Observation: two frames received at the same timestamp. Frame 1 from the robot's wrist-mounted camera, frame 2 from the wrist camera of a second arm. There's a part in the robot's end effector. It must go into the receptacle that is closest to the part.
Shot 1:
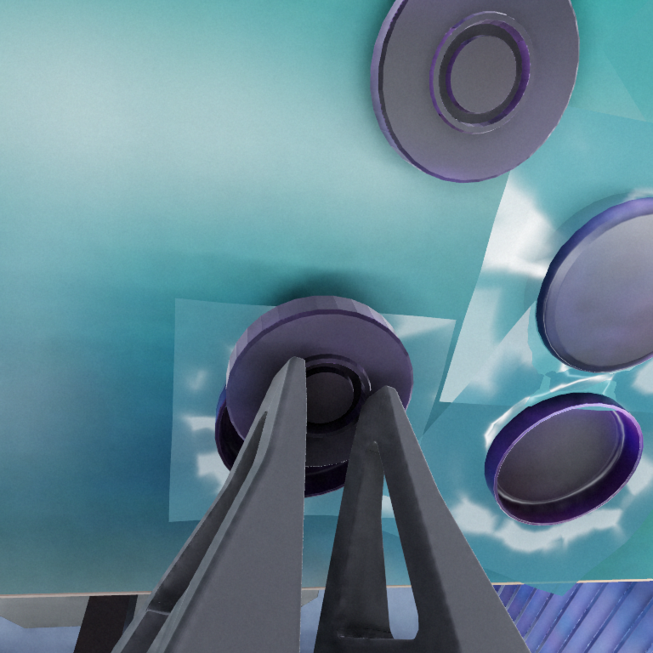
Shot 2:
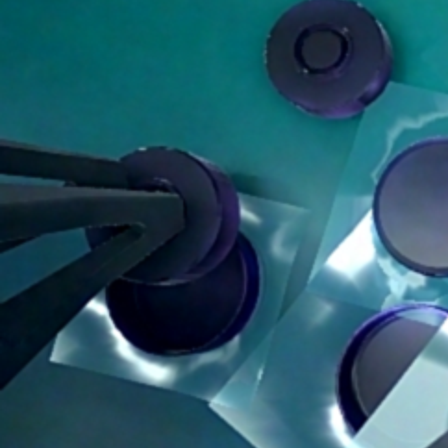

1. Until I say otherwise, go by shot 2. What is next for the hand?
Move the part 27.5 mm down in the image and 2.0 mm away from the camera. Then push it straight in.
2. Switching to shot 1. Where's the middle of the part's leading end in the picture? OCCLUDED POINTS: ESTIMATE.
(316, 374)
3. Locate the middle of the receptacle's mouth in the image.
(306, 432)
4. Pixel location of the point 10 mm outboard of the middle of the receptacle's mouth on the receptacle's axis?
(309, 451)
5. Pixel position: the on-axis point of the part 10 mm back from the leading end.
(321, 392)
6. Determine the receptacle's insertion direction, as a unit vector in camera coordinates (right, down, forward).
[-0.15, -0.44, 0.88]
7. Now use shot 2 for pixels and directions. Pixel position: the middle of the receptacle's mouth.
(175, 284)
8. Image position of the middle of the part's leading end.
(179, 219)
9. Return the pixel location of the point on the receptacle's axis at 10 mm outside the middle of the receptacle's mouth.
(152, 282)
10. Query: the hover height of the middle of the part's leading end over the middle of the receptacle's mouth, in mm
6.7 mm
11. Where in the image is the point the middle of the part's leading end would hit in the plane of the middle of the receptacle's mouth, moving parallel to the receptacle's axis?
(194, 222)
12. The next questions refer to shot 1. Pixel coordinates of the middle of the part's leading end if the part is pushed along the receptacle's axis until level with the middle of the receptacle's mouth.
(314, 363)
